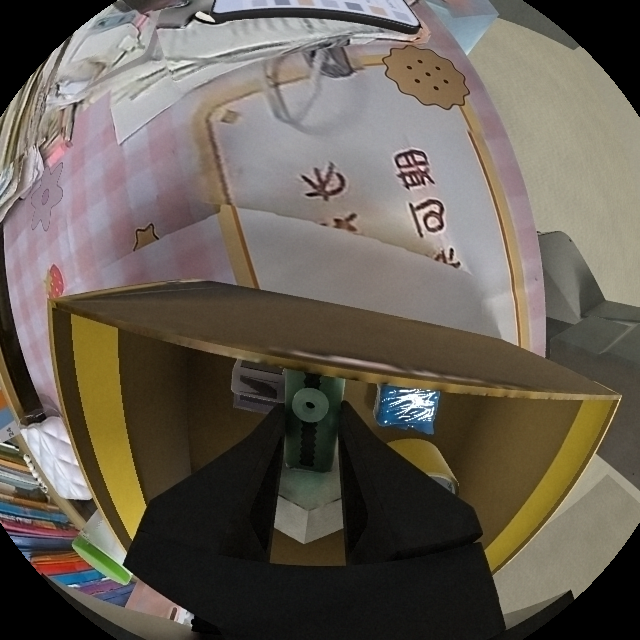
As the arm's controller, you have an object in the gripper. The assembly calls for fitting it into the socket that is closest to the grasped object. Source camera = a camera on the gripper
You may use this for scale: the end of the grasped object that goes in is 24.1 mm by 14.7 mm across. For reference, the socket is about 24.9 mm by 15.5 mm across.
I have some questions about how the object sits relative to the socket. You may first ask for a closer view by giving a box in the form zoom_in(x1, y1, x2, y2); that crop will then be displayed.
zoom_in(220, 380, 380, 540)
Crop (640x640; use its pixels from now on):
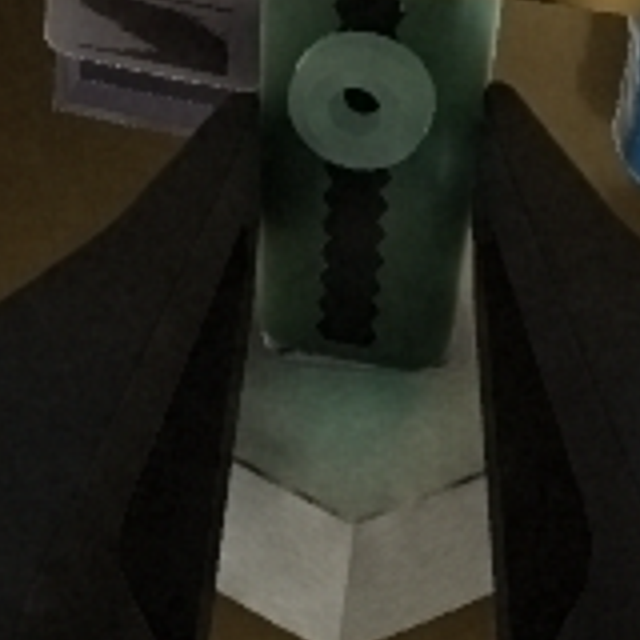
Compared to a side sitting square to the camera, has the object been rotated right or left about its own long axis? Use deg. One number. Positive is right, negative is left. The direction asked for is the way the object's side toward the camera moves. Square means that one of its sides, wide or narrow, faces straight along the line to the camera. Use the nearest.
-10
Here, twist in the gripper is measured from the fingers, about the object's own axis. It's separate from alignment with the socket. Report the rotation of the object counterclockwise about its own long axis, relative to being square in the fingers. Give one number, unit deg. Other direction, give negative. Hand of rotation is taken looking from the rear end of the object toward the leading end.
-11
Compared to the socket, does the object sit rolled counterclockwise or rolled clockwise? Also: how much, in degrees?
Clockwise, 11 degrees
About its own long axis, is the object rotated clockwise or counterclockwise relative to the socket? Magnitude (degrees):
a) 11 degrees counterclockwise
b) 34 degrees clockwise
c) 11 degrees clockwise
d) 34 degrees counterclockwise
c
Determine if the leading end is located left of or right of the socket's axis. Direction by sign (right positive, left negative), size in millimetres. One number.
0
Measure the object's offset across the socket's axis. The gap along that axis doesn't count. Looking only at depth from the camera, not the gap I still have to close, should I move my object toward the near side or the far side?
Toward the far side.
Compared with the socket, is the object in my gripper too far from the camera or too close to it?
It's too close to the camera.
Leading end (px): [356, 338]
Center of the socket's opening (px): [361, 326]
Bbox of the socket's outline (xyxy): [262, 284, 458, 369]
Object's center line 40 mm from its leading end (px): [378, 67]
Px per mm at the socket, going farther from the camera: 5.0
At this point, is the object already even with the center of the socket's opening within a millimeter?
Yes
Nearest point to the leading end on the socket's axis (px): [361, 324]
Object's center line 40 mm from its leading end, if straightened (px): [386, 70]
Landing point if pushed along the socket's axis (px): [356, 340]
